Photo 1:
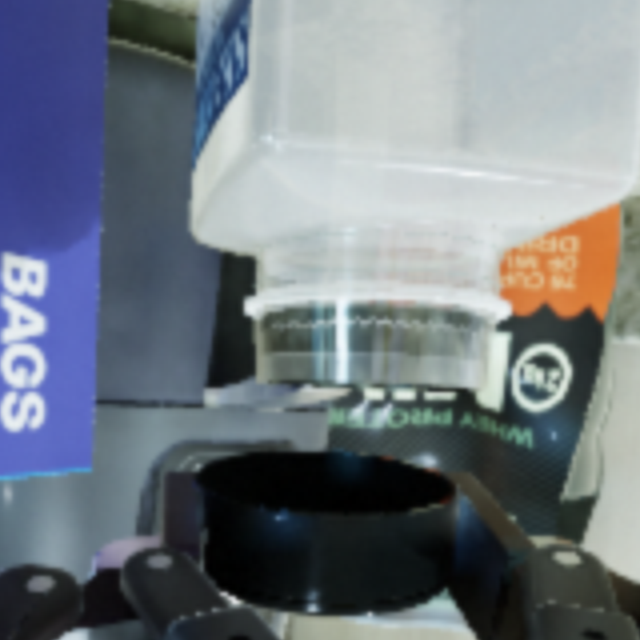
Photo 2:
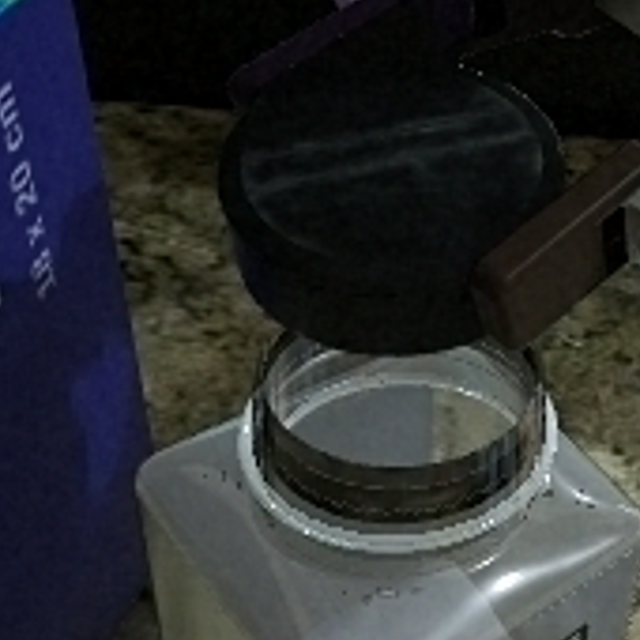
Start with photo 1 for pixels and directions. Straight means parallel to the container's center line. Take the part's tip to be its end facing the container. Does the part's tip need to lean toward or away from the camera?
It needs to lean away from the camera.
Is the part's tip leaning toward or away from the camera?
It's leaning toward the camera.
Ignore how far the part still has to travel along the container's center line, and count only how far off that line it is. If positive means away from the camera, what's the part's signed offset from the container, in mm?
-11 mm
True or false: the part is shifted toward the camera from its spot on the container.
True
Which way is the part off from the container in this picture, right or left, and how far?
Left, 8 mm
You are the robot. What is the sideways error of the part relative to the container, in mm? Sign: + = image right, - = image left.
-8 mm
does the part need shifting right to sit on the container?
yes
